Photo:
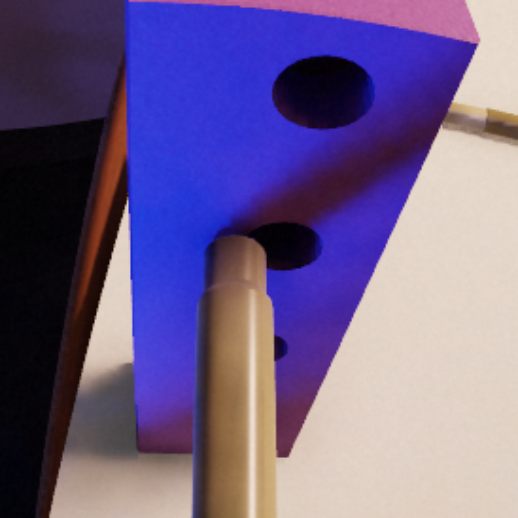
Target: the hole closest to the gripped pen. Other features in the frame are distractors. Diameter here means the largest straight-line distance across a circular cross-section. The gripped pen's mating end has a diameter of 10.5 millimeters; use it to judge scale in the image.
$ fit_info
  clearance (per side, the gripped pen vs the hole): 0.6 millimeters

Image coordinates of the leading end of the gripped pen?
[234, 252]

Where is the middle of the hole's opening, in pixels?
[282, 247]

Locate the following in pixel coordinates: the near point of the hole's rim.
[283, 221]

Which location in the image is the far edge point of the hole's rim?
[282, 270]

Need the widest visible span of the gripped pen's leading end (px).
62

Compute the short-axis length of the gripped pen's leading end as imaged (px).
37

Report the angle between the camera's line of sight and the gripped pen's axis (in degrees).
52

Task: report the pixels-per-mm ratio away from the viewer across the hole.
4.1

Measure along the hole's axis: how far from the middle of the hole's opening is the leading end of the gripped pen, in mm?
0.8 mm

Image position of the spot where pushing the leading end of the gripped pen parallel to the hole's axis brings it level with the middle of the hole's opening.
[234, 248]

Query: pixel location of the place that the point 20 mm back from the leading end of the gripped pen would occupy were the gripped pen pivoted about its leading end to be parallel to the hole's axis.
[235, 369]
